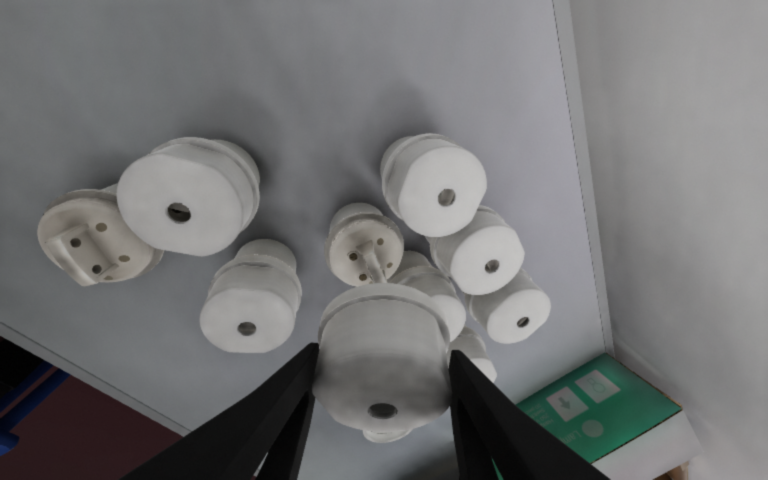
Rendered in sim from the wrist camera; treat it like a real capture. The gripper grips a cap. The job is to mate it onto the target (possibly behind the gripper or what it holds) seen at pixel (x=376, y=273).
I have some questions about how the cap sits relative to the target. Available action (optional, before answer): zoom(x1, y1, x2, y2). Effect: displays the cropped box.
zoom(300, 210, 530, 440)
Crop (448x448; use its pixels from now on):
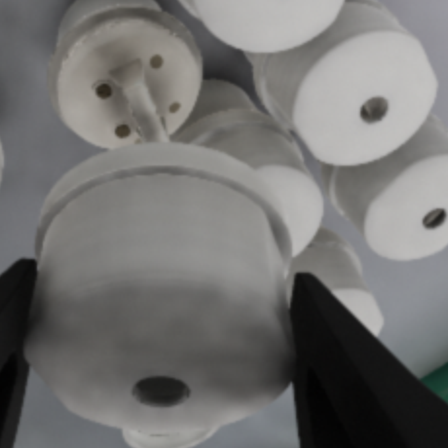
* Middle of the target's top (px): (149, 124)
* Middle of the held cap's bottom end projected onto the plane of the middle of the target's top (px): (133, 126)
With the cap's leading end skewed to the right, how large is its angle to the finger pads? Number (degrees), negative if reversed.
-1.3
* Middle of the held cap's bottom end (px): (163, 235)
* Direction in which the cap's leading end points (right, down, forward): [0.01, -0.54, 0.84]
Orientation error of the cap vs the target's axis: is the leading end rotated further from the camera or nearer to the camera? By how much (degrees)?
Nearer, 3.1 deg
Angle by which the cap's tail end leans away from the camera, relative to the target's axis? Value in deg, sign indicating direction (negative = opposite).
3.1
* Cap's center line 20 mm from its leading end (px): (162, 326)
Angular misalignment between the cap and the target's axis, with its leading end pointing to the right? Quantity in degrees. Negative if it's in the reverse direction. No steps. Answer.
13.2
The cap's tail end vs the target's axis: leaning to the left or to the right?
Left
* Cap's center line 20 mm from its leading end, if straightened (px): (186, 317)
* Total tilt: 13.5 deg
